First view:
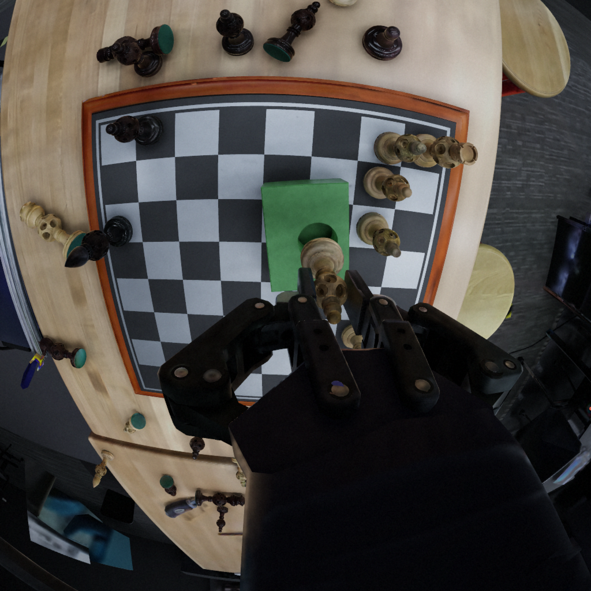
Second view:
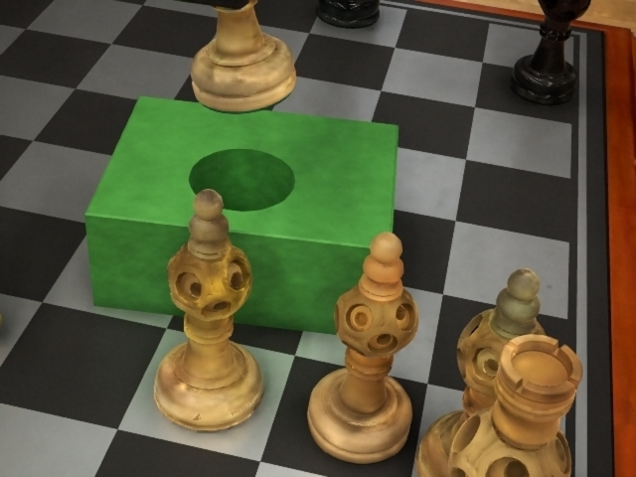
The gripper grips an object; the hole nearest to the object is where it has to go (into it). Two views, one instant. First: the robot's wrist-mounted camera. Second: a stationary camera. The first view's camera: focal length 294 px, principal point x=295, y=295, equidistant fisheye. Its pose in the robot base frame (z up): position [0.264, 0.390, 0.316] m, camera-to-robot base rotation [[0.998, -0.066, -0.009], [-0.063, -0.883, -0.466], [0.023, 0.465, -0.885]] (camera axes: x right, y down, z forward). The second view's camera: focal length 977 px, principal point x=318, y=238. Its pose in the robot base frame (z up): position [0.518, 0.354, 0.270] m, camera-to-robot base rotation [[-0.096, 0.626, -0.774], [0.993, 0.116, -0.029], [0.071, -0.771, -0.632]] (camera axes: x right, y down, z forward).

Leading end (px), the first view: x=321, y=255
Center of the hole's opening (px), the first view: x=317, y=242
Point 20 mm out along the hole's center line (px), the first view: x=320, y=250
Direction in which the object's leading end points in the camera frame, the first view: [-0.02, -0.59, 0.81]
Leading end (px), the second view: x=245, y=88
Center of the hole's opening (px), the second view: x=242, y=178
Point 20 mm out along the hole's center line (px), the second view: x=244, y=122
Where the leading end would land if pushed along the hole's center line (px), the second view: x=242, y=177
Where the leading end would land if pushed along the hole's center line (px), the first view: x=317, y=242

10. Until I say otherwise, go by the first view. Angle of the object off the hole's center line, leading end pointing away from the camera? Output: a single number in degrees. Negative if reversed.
-8

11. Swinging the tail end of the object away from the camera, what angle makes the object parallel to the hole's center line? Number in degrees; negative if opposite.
-8

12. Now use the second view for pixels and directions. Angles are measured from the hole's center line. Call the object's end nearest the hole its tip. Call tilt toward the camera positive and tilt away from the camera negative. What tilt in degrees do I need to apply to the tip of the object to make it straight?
-2°

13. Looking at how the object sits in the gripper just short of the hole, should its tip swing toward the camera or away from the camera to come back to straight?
Its tip should swing 2° away from the camera.
